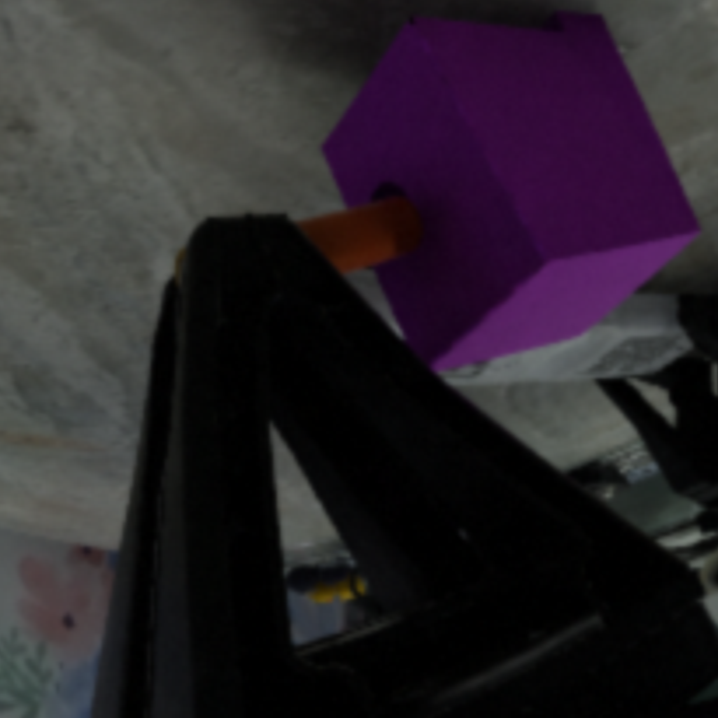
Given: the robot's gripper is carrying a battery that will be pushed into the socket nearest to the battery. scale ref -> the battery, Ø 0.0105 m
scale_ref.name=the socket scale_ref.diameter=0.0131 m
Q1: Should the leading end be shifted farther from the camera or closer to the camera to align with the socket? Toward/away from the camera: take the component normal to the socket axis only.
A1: Farther
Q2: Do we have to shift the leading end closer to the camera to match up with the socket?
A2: No
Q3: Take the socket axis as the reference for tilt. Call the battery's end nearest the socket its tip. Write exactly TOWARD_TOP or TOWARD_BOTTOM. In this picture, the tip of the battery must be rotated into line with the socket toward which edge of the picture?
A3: TOWARD_BOTTOM
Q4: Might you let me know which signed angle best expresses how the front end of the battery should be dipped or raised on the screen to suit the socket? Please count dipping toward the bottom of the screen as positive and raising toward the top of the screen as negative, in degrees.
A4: +9°
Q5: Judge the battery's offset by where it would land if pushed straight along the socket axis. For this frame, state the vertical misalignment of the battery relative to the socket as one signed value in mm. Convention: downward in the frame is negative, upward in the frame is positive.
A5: -2 mm
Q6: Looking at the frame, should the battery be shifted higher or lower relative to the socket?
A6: Higher
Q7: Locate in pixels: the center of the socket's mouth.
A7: [389, 216]
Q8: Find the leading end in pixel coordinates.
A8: [405, 223]
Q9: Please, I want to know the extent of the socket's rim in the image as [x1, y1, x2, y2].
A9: [368, 181, 411, 251]
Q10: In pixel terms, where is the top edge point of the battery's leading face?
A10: [399, 195]
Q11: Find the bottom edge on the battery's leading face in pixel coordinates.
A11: [410, 252]
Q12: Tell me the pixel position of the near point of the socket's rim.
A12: [411, 214]
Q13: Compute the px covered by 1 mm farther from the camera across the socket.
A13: 3.3
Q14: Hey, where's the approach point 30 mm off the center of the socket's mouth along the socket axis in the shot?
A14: [243, 222]
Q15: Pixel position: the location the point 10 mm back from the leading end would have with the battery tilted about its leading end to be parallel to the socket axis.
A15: [358, 226]
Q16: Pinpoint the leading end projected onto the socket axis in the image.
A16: [380, 216]
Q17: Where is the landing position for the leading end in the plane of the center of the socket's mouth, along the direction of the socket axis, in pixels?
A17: [414, 223]
